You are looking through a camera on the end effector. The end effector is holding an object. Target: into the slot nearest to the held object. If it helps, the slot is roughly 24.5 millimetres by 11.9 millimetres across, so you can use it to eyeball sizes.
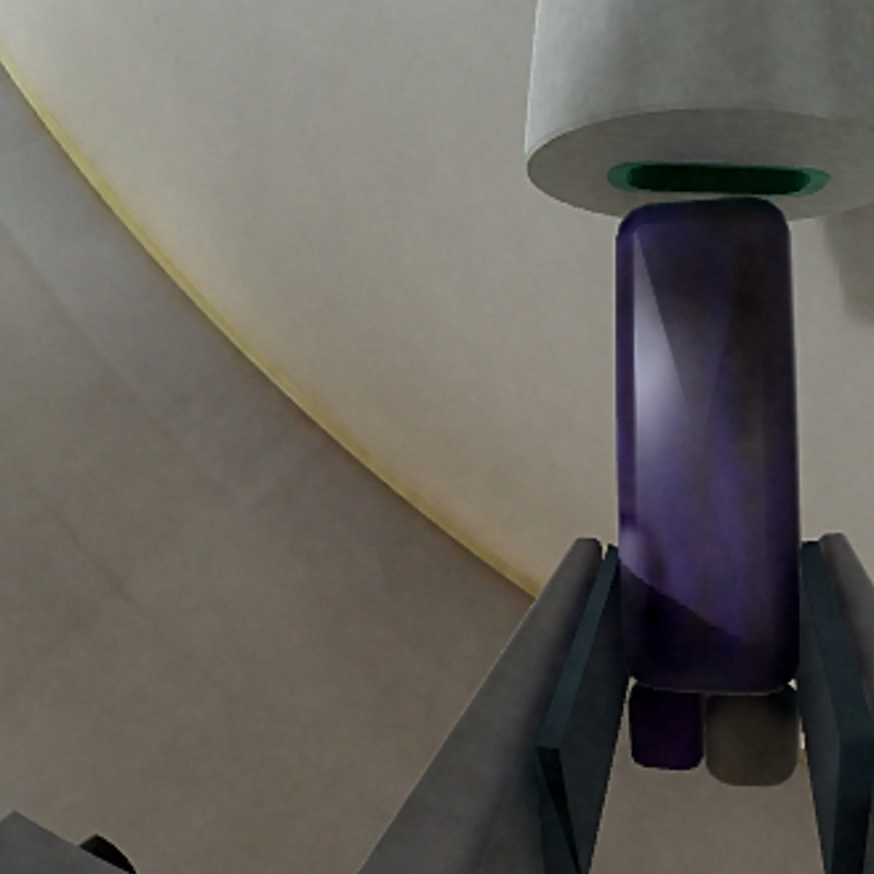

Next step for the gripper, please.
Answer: Roll the object 18° clockwise, as seen from its back end. Shift the object 2.1 mm to the right and 3.1 mm toward the viewer. Then slide it straight in.
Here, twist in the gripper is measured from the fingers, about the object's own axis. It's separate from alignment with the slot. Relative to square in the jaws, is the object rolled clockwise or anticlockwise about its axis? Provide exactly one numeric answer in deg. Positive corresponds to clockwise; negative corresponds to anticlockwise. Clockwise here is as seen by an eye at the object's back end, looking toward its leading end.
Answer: -10
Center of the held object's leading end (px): [702, 203]
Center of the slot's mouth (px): [718, 180]
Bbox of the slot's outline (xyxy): [626, 164, 811, 194]
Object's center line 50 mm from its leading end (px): [710, 576]
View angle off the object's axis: 74°
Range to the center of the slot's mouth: 10.0 cm
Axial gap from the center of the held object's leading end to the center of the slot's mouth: 2.2 mm
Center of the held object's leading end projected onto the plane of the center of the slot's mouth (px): [702, 187]
